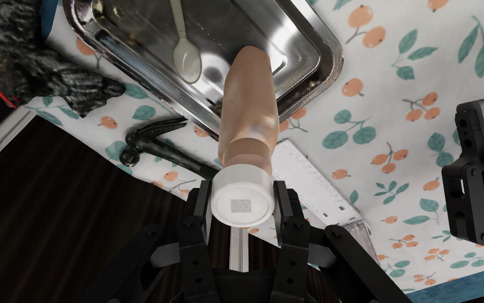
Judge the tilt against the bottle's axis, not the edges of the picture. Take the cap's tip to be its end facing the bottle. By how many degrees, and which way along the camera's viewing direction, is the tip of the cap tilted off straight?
5° away from the camera
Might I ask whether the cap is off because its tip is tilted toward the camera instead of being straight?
No
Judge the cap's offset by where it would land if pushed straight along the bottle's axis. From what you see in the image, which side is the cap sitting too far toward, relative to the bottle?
The left
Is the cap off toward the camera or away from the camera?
toward the camera
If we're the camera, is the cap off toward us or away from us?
toward us
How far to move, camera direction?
7 mm away from the camera.
